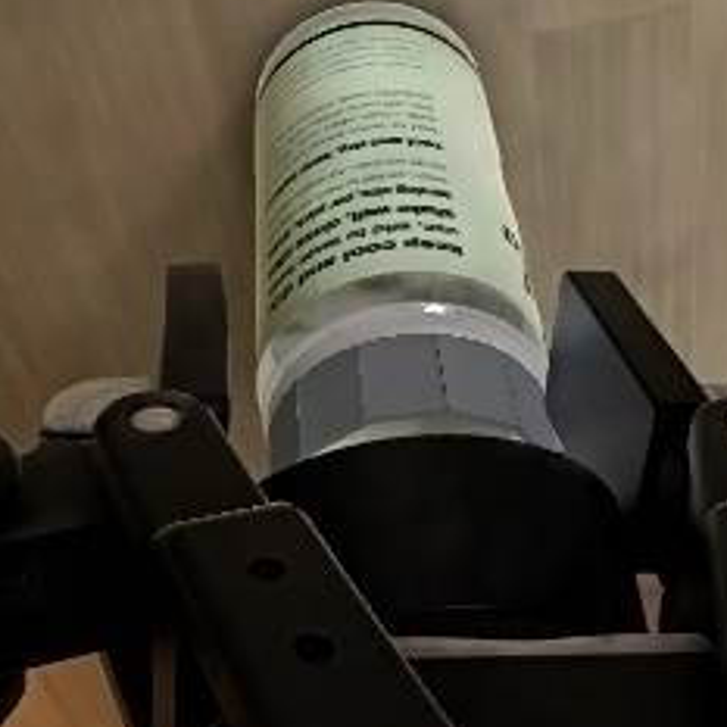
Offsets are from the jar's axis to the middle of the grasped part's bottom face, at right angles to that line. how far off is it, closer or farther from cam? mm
closer, 27.3 mm

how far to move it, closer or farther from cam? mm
farther, 27.3 mm

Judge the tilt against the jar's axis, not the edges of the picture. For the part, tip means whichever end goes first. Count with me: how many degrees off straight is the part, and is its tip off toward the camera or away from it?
8 degrees, toward the camera.

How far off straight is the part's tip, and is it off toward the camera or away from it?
8°, toward the camera

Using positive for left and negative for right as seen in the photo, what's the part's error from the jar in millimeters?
+1.8 mm
